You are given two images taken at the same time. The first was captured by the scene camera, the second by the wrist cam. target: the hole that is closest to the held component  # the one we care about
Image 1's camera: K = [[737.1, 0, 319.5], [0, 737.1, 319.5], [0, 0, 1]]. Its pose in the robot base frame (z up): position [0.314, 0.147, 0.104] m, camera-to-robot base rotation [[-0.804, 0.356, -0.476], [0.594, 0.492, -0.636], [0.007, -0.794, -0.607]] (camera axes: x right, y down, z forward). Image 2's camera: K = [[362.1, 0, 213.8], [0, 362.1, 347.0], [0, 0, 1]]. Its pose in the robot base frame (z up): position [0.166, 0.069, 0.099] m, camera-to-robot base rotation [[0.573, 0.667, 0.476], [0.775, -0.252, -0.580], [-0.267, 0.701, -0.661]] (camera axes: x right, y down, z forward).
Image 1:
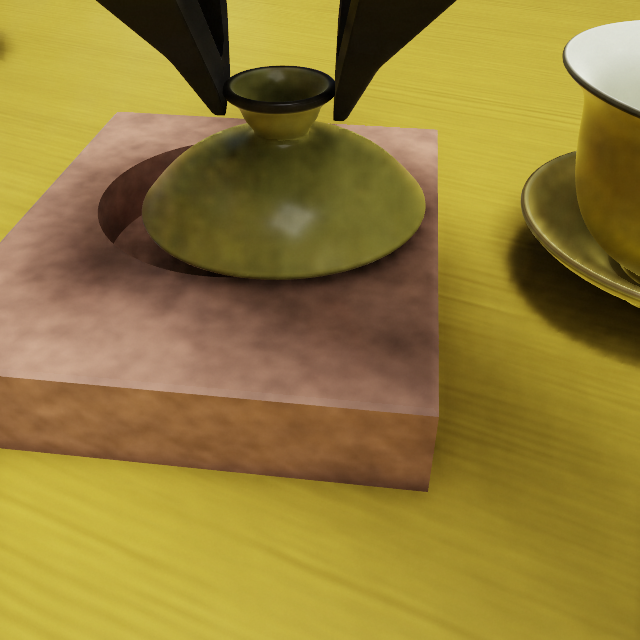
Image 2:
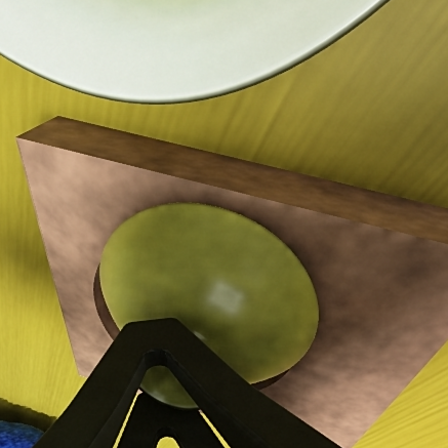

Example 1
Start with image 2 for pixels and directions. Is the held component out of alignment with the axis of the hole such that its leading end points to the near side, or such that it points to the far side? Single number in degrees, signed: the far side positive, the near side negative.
-1
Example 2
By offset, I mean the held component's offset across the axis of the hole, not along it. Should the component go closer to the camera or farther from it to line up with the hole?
Farther
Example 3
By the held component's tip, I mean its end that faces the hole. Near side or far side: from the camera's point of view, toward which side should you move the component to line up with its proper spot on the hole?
Far side
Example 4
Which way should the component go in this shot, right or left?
It should go left.
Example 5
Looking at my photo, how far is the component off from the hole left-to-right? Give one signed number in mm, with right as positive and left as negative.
+1.0 mm
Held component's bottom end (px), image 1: (284, 203)
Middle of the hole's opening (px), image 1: (244, 197)
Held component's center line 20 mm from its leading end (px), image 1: (281, 133)
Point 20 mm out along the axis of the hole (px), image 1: (239, 129)
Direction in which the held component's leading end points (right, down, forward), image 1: [0.01, 0.80, 0.60]
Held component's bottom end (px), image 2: (204, 309)
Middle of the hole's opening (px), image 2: (192, 328)
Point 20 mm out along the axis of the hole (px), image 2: (174, 367)
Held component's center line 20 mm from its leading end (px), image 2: (186, 350)
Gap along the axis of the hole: 1.1 mm
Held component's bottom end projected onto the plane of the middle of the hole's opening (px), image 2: (205, 307)
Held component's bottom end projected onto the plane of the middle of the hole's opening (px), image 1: (284, 206)
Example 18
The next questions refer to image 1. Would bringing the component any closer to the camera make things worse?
Yes
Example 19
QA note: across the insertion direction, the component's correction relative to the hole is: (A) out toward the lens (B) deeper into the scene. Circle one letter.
B
